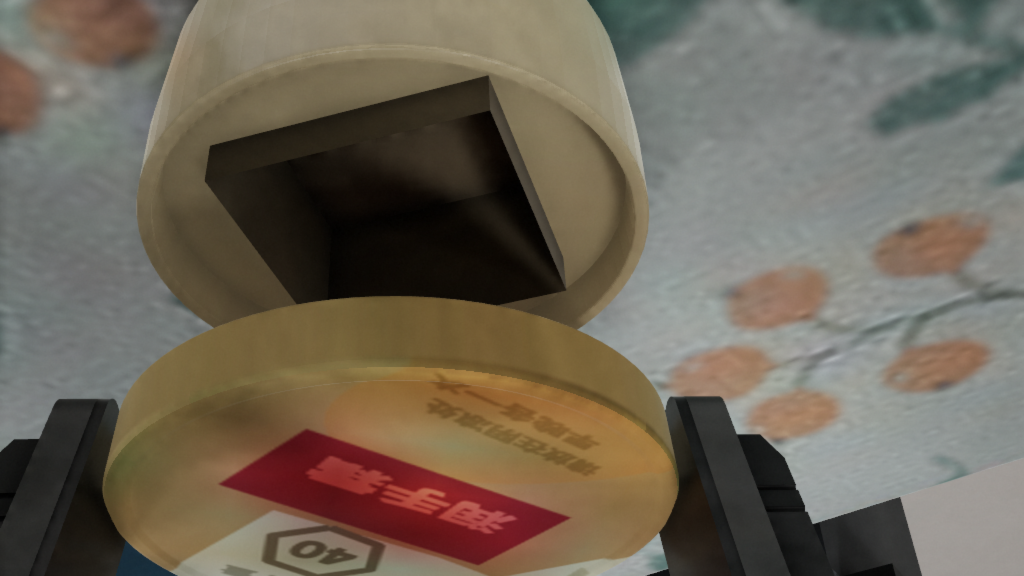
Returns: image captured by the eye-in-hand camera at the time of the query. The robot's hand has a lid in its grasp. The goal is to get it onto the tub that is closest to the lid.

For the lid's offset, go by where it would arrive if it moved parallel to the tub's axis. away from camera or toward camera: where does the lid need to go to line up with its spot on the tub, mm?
toward camera, 19.8 mm
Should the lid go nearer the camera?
Yes
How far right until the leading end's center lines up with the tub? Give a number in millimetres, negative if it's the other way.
-0.4
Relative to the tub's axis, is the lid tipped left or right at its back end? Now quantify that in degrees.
0°
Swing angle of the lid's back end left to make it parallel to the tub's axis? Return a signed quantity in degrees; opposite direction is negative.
0
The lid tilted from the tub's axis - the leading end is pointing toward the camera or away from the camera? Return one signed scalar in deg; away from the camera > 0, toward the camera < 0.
-2
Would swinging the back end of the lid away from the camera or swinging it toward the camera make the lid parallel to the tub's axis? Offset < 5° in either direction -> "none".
none
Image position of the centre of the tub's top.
[397, 241]
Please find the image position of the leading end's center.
[398, 449]
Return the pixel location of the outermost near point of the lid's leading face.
[400, 293]
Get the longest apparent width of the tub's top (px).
509 px
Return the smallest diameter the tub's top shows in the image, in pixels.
329 px
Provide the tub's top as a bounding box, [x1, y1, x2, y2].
[140, 48, 649, 378]
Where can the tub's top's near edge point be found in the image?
[400, 43]
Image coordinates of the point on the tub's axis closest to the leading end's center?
[395, 369]
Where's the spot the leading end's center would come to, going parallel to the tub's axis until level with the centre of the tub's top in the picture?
[399, 327]
